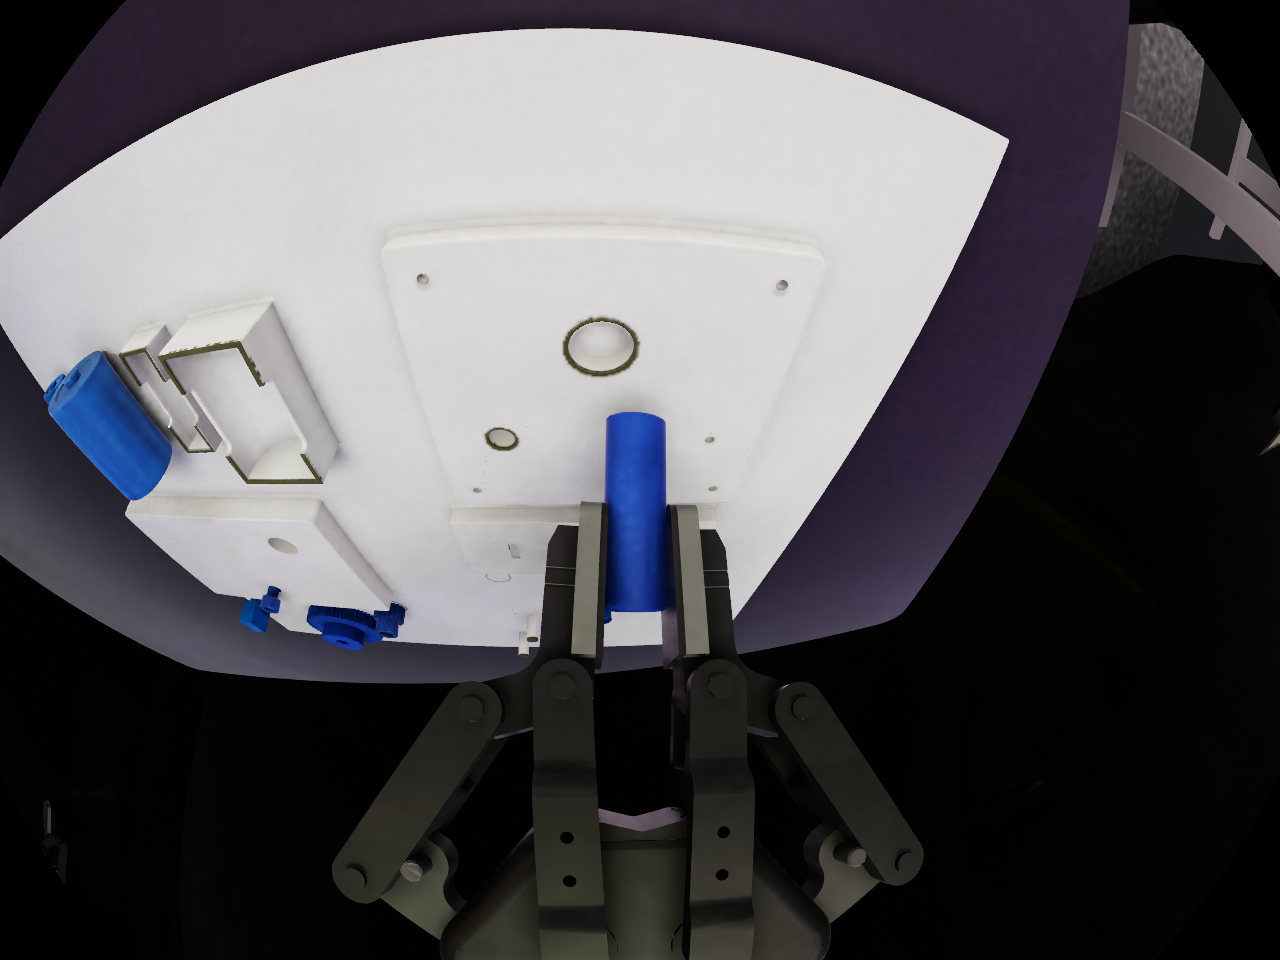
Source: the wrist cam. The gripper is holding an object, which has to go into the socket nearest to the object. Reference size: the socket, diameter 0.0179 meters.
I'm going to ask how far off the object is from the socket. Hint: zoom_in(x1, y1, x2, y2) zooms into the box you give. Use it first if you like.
zoom_in(380, 210, 870, 700)
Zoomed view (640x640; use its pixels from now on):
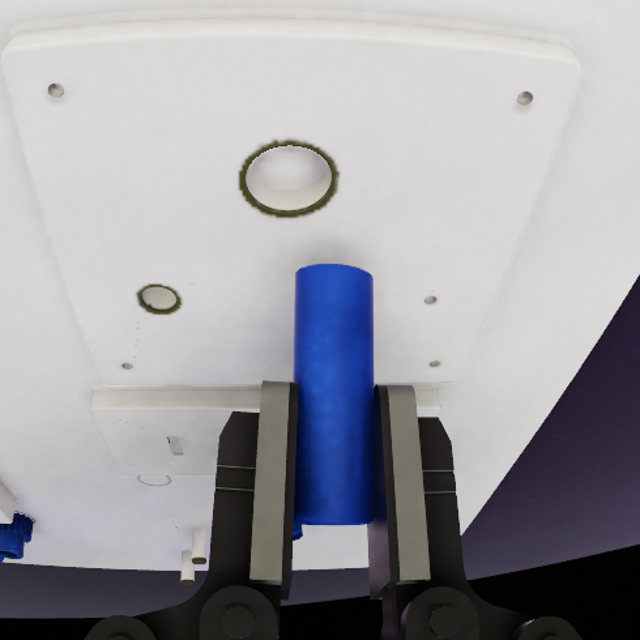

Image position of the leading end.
(334, 273)

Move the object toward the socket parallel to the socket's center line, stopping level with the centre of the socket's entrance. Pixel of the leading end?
(329, 215)

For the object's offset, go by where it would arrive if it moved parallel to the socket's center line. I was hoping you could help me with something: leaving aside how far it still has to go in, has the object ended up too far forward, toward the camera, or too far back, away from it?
back

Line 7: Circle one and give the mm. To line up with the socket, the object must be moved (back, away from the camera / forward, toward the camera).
Forward, toward the camera, 10.3 mm

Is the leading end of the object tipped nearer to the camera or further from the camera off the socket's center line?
Nearer

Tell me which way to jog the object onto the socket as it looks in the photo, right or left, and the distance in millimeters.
Left, 8.2 millimeters

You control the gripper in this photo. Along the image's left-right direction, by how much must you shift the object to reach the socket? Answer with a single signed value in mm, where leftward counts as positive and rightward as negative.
+8.2 mm

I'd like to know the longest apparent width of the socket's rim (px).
86 px

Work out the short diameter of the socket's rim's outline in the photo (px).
66 px

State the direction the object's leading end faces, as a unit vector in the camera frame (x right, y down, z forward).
[0.01, -0.98, 0.18]

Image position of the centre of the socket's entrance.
(288, 181)

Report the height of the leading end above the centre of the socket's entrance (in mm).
17.5 mm

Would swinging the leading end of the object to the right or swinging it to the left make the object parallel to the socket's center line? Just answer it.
Left

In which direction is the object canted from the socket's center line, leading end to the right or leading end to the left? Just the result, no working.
Right

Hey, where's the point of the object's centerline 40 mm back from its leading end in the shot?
(332, 475)

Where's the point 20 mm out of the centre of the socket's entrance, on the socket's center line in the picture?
(290, 248)

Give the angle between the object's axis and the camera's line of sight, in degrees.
73°
